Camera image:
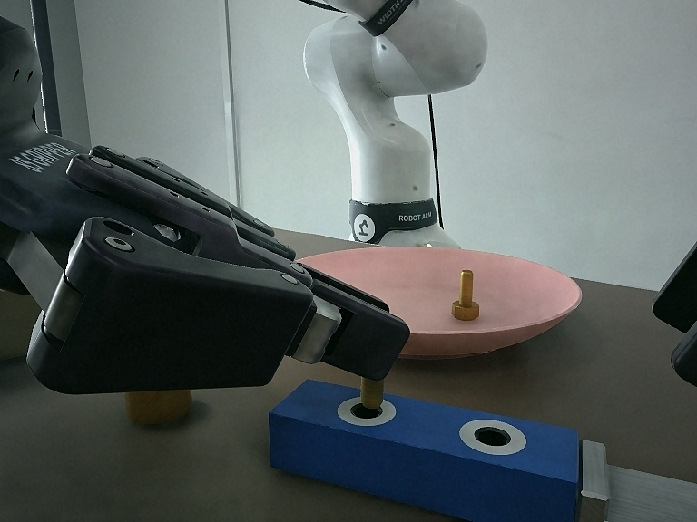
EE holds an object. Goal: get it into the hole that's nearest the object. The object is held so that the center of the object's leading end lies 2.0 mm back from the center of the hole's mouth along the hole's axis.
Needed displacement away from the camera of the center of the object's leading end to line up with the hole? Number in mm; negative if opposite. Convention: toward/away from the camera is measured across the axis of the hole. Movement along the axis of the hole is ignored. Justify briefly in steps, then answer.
Lower end at [371, 404], hole at [366, 410]
Gap along the axis ≈ 2.0 mm
Pushed straight in, it lands at [371, 410]
Its miss has a component of 0.6 px away from the camera
Scale that way ≈ 1.4 px/mm
Offset = 0.6 / 1.4 = 0.4 mm
Final answer: -0.4
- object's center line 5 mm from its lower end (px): [372, 392]
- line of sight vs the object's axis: 58°
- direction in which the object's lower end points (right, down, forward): [-0.03, 0.96, 0.29]
